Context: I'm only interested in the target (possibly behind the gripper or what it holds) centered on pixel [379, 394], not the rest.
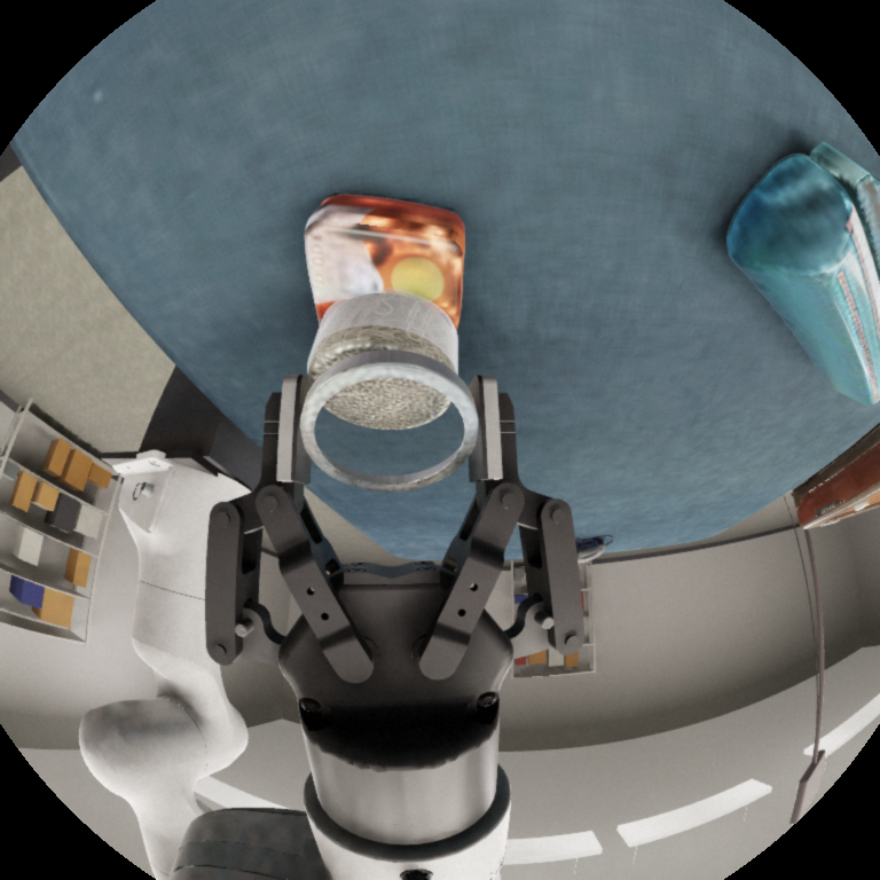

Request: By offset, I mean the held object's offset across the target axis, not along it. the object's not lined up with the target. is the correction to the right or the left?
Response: to the left
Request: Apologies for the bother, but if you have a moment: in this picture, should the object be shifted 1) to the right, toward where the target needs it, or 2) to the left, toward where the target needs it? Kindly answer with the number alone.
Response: 2
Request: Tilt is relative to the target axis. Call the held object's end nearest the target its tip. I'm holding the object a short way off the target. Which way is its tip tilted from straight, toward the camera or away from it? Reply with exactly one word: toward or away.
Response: away
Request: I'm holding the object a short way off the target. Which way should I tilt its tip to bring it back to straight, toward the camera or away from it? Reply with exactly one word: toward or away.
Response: toward
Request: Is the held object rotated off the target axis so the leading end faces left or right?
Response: left
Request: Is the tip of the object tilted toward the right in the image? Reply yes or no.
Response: no
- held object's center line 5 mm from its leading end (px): [389, 433]
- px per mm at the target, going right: 2.6
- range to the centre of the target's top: 13.7 cm
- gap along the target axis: 12.5 mm
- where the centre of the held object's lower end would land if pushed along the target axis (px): [392, 395]
